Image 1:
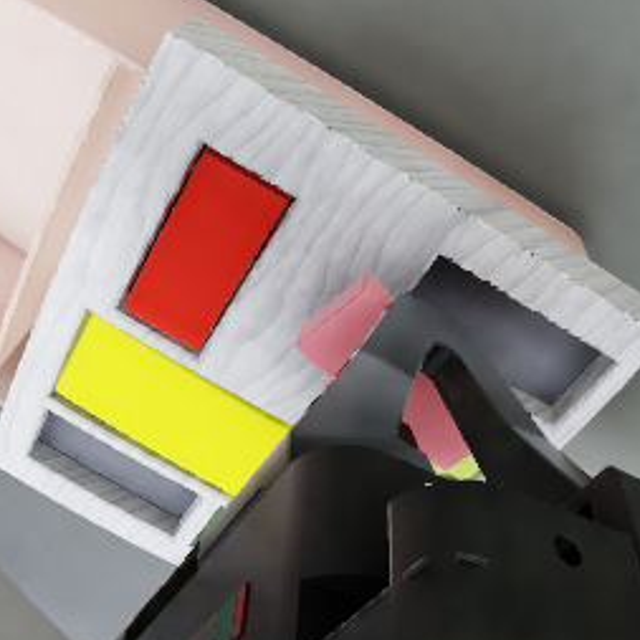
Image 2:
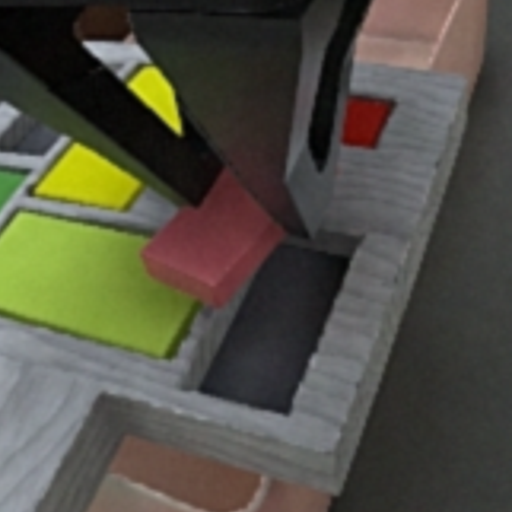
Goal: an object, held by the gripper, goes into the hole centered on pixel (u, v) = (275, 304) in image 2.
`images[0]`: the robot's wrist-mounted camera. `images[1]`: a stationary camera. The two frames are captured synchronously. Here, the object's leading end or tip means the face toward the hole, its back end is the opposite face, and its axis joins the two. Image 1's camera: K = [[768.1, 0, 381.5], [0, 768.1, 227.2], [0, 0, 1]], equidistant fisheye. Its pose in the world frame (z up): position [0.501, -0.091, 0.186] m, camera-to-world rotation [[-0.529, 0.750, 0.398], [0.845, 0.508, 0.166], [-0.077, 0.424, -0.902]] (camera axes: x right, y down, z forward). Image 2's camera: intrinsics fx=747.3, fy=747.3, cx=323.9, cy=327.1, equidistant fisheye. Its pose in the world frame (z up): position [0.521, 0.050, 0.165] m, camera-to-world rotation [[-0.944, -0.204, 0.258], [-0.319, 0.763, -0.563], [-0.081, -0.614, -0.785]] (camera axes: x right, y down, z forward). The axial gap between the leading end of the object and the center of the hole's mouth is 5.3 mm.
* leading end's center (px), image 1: [409, 367]
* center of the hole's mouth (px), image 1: [501, 348]
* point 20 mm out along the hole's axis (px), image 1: [507, 409]
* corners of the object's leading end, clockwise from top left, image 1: [299, 326], [367, 269], [513, 404], [445, 450]
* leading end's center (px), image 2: [247, 223]
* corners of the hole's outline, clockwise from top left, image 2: [266, 215], [364, 232], [287, 415], [176, 386]
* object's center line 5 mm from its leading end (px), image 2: [243, 205]
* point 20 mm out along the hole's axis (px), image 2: [260, 231]
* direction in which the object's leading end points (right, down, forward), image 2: [0.09, 0.61, 0.79]
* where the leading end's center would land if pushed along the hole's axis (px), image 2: [251, 241]
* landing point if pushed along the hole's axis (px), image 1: [410, 352]
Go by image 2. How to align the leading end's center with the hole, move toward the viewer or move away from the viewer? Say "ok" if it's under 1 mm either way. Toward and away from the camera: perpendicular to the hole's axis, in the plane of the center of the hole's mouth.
toward
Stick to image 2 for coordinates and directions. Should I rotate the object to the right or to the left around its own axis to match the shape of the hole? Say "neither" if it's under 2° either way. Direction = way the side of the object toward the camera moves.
right
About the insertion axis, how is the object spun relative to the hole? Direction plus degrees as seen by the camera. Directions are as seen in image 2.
CW 14°
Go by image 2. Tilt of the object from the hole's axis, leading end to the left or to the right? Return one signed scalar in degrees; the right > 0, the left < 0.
1
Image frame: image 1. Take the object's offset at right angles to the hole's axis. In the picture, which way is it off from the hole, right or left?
left
